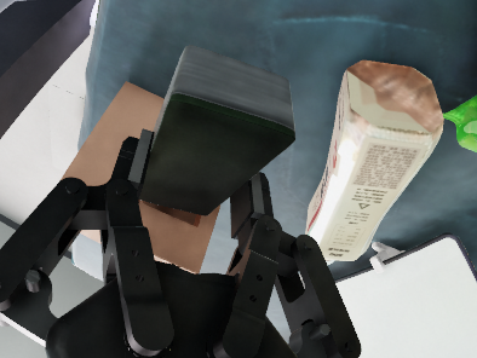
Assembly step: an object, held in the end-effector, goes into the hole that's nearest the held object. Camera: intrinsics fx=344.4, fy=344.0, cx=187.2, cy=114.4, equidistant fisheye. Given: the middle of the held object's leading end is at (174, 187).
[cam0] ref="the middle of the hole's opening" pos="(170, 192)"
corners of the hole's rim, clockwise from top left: (144, 158), (210, 189), (197, 228), (125, 194)
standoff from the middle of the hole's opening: 7.6 mm
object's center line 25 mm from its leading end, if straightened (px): (186, 169)
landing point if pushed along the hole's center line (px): (171, 192)
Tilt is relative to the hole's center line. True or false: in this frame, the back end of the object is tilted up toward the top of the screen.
False
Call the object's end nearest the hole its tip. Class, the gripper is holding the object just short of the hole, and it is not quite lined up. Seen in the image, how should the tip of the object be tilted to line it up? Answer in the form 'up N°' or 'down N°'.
down 7°
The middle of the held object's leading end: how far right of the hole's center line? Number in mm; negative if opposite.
0.7
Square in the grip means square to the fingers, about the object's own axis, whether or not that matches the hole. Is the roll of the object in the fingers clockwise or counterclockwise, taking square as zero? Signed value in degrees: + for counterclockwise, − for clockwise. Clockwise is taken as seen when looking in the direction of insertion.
-1
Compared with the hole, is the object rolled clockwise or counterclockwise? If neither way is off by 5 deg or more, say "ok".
counterclockwise
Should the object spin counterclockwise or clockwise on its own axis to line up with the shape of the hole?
clockwise
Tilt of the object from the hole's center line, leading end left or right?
right
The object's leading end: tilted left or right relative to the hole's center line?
right
